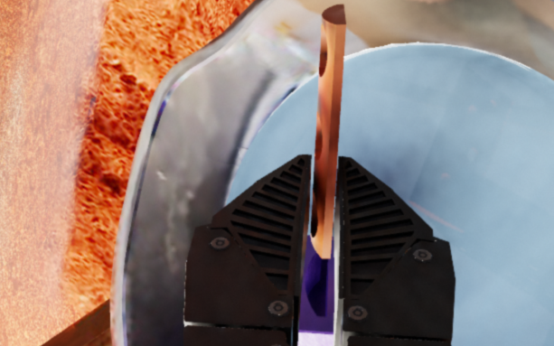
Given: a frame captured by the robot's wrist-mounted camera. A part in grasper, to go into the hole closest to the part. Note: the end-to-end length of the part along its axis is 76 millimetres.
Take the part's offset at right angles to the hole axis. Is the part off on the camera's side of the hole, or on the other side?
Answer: the camera's side
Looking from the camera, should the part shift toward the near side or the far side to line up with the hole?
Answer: Far side
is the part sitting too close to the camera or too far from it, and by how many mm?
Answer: too close to the camera, 2.5 mm
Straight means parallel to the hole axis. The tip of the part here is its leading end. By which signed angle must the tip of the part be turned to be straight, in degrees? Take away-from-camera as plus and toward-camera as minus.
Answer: +10°
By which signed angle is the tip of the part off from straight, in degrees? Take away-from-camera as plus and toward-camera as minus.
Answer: -10°
